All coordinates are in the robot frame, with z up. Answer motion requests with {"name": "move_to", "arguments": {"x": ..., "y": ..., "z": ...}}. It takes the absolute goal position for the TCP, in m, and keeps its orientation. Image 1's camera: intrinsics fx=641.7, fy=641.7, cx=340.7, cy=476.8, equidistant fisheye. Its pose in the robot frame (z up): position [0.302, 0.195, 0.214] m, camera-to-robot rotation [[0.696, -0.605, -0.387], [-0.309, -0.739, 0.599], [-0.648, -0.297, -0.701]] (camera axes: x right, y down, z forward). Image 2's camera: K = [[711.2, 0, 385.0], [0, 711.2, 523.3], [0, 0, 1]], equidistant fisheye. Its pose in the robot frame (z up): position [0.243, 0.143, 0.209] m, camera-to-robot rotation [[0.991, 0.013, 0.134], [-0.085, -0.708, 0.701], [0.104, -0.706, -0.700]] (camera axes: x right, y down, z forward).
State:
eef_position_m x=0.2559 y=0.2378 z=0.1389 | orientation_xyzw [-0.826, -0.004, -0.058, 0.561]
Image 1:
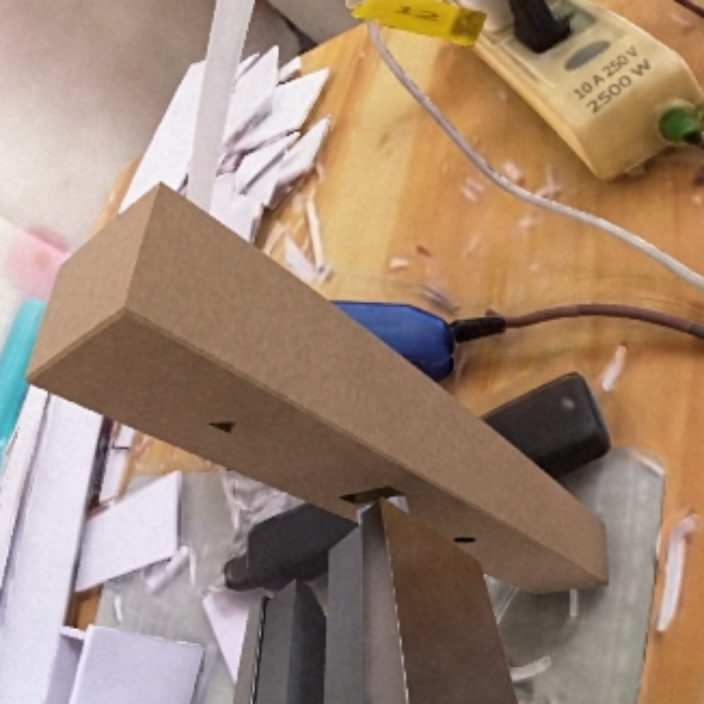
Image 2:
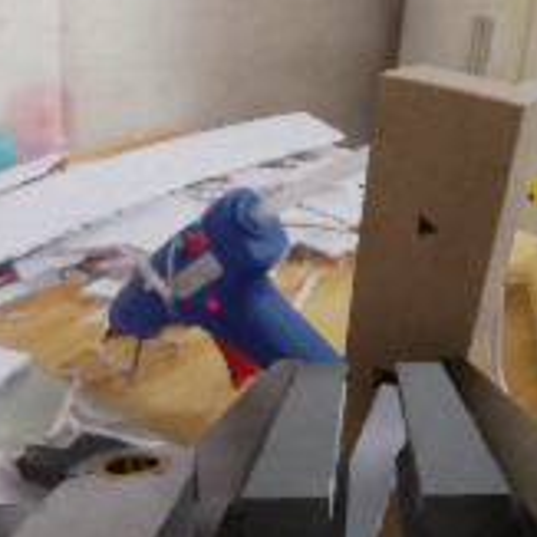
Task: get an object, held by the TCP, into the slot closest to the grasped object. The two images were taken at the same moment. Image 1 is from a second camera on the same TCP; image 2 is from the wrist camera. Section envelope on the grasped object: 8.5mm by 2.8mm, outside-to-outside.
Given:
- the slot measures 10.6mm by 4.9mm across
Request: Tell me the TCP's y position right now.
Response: 0.2378 m
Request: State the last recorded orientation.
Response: [-0.826, -0.004, -0.058, 0.561]
